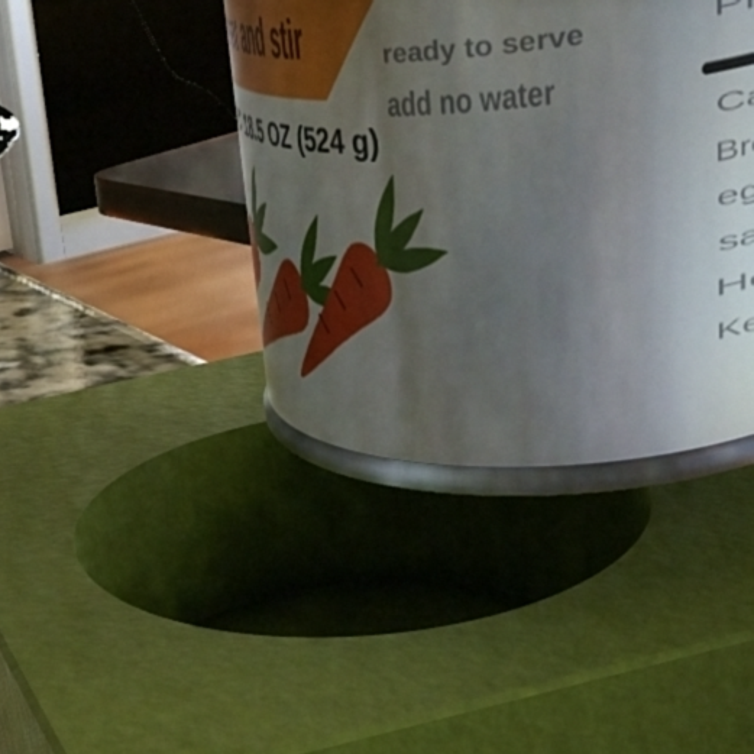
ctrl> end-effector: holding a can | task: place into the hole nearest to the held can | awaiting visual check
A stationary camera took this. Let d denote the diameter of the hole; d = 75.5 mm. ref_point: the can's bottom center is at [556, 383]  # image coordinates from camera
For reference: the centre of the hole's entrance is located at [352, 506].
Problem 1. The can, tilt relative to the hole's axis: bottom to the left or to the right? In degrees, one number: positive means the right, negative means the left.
1

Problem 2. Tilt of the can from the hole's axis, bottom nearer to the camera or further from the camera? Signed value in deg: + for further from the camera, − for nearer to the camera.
0

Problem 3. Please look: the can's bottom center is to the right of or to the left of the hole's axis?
Right
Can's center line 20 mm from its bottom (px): [549, 231]
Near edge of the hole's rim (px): [342, 637]
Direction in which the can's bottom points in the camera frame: [0.16, 0.91, 0.39]
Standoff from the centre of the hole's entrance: 1.45 cm
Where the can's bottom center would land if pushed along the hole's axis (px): [559, 487]
